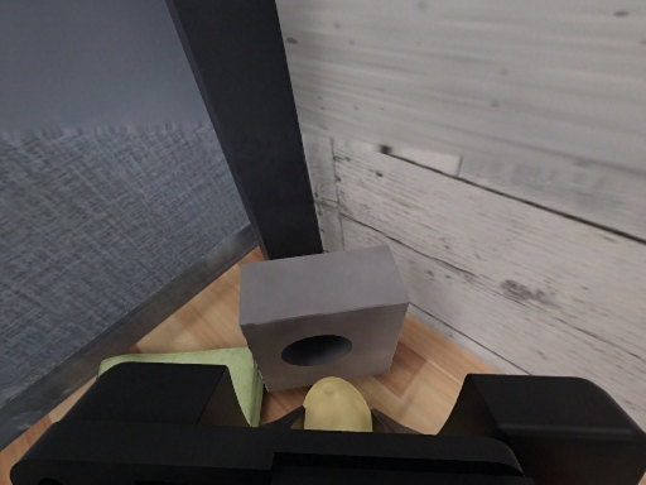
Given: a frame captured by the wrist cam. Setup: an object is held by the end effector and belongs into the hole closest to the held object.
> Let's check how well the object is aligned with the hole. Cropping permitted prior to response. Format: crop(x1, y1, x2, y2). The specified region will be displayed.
crop(230, 320, 380, 470)
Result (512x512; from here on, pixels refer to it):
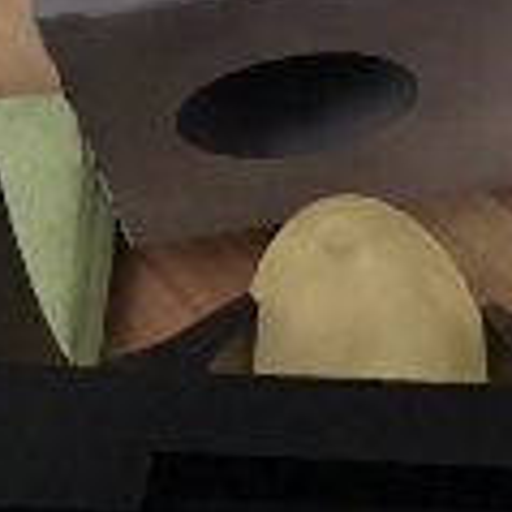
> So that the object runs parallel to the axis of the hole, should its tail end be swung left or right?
left
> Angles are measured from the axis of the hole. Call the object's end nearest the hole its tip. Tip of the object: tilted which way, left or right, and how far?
3° to the left
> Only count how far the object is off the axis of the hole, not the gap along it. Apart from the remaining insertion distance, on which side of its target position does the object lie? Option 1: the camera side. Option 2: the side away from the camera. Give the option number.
2
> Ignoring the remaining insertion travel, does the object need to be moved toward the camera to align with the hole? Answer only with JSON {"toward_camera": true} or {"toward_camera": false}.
{"toward_camera": true}
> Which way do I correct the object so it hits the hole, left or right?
left
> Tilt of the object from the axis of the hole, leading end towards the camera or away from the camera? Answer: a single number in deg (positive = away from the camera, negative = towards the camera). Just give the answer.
-9
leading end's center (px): (330, 198)
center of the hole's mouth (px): (298, 109)
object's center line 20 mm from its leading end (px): (363, 356)
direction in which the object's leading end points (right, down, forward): [-0.21, -0.80, 0.55]
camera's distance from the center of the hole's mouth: 16.9 cm
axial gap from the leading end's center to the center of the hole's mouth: 11.5 mm
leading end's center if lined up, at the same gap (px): (309, 188)
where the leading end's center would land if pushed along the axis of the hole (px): (318, 121)
